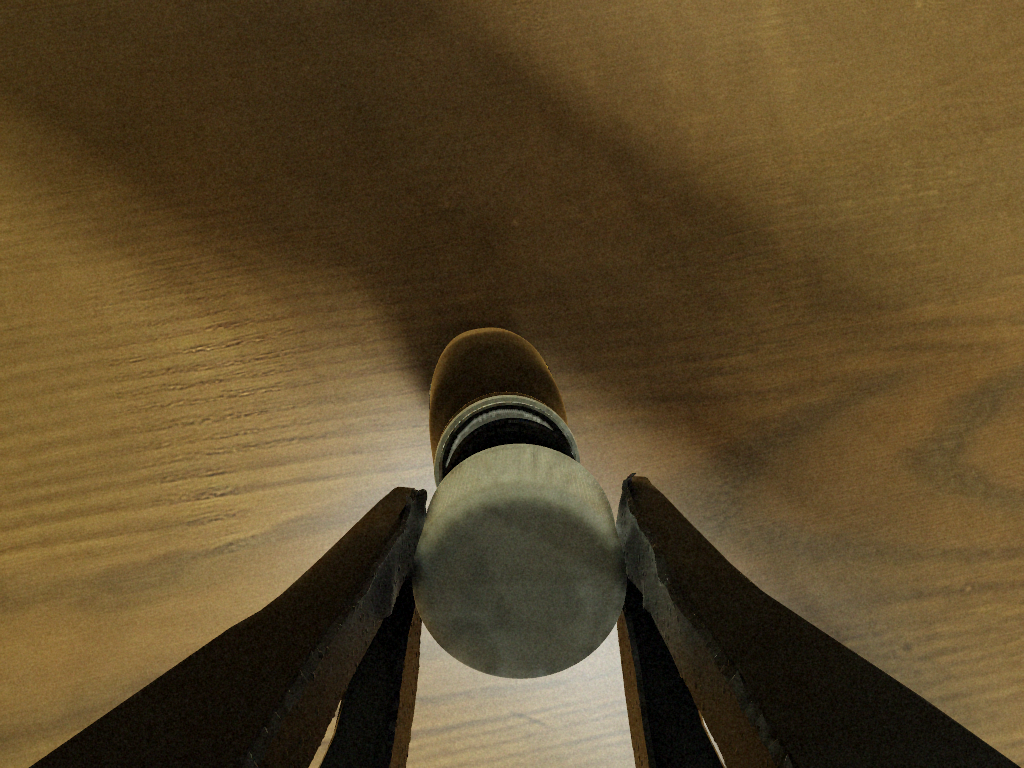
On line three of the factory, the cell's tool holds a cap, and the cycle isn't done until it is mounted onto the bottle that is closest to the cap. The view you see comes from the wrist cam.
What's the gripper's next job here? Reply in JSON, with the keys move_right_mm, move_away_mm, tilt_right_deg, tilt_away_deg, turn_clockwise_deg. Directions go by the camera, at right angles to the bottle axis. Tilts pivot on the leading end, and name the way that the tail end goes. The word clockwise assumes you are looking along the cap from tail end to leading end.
{"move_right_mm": 0.9, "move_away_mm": -3.6, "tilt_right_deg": 6, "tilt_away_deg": -5, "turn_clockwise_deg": 0}
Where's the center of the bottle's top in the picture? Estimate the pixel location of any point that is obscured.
(512, 485)
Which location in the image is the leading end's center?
(519, 533)
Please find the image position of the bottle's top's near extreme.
(495, 420)
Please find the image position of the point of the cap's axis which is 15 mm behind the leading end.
(519, 584)
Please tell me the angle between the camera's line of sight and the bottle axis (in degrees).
16.0 degrees
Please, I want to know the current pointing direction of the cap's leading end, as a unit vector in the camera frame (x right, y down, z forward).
[0.01, -0.21, 0.98]
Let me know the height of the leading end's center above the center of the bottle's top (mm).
14.6 mm
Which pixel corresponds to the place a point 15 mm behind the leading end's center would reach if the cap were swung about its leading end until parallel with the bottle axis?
(529, 573)
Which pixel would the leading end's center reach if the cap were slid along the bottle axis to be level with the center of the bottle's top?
(512, 505)
